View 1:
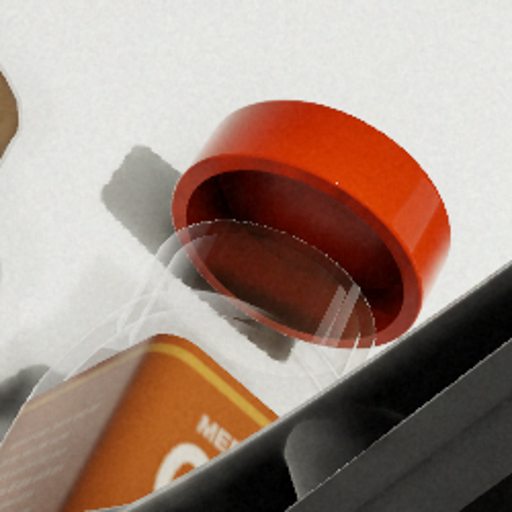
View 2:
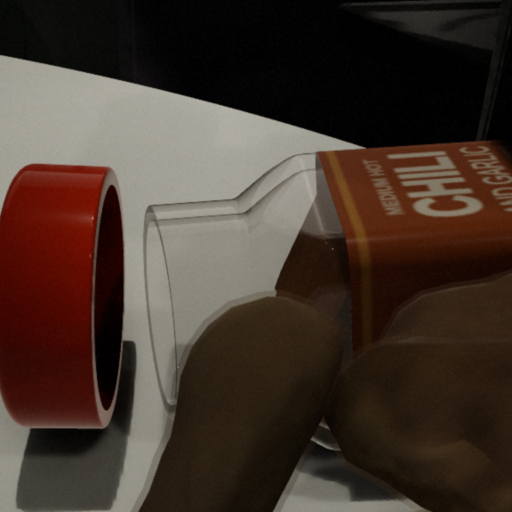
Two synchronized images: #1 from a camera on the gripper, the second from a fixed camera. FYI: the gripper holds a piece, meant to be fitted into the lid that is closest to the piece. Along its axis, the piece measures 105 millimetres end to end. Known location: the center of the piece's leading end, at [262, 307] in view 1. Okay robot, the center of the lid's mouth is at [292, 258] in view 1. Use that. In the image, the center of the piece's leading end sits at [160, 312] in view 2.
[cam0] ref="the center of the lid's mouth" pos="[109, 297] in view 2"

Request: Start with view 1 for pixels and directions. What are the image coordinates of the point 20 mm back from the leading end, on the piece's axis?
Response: [217, 400]

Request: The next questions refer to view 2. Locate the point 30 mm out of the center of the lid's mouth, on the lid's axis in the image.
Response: [284, 301]

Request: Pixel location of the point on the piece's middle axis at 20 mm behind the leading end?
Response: [273, 301]

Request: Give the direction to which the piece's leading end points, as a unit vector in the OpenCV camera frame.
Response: [-0.98, 0.10, -0.16]

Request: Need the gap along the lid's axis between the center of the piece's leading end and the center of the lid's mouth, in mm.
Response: 8

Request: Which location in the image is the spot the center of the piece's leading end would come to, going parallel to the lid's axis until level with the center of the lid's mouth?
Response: [111, 311]

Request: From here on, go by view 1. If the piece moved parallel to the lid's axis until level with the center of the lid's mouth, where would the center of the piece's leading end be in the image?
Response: [284, 270]

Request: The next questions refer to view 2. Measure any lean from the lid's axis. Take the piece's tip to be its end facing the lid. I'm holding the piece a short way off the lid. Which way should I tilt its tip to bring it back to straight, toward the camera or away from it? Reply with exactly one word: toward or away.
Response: toward

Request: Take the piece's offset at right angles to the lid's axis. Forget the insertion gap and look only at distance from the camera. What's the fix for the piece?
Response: Move it toward the camera.

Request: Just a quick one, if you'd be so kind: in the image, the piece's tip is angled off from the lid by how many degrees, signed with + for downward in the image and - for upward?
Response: +7.1°

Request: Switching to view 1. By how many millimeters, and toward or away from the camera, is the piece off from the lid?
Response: 4 mm away from the camera.

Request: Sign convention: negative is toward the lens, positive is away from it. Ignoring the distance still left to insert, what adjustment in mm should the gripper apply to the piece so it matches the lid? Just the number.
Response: -4
